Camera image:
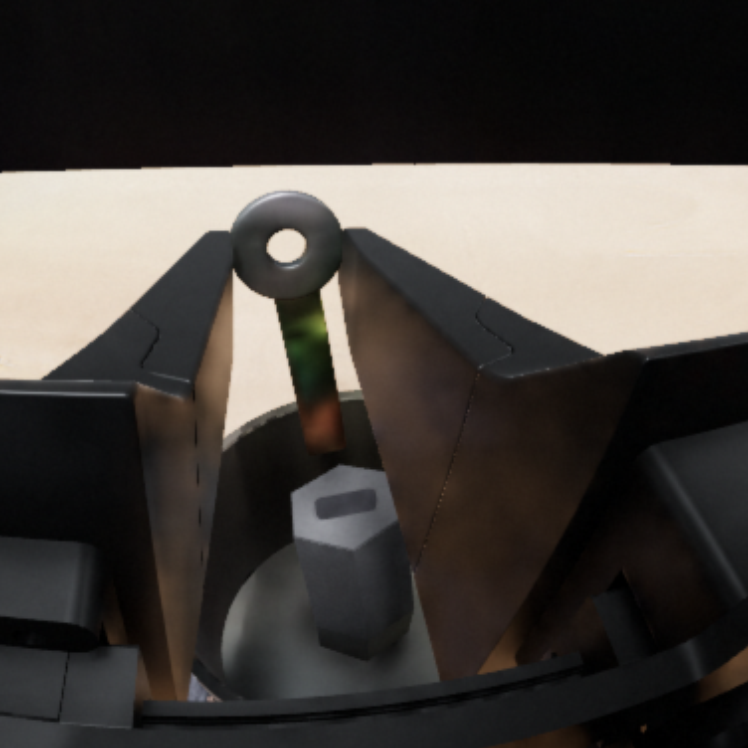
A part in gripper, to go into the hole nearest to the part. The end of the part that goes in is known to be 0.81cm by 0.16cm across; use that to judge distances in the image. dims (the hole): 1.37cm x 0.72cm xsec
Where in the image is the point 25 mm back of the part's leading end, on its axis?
[307, 350]

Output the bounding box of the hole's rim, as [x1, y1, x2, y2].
[315, 488, 376, 519]

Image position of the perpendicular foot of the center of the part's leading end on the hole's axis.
[334, 442]

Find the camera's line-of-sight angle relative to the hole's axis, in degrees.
45

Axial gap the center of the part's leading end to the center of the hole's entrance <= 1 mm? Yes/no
No

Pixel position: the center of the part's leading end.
[327, 452]

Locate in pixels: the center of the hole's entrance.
[346, 503]

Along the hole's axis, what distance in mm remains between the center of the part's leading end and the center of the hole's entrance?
18.3 mm

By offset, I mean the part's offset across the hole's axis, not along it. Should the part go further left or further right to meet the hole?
right

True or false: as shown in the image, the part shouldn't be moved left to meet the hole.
True

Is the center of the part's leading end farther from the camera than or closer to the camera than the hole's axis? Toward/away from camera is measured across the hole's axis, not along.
Closer

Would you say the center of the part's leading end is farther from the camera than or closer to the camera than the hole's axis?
Closer

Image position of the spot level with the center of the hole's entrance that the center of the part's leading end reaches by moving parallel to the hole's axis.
[339, 513]
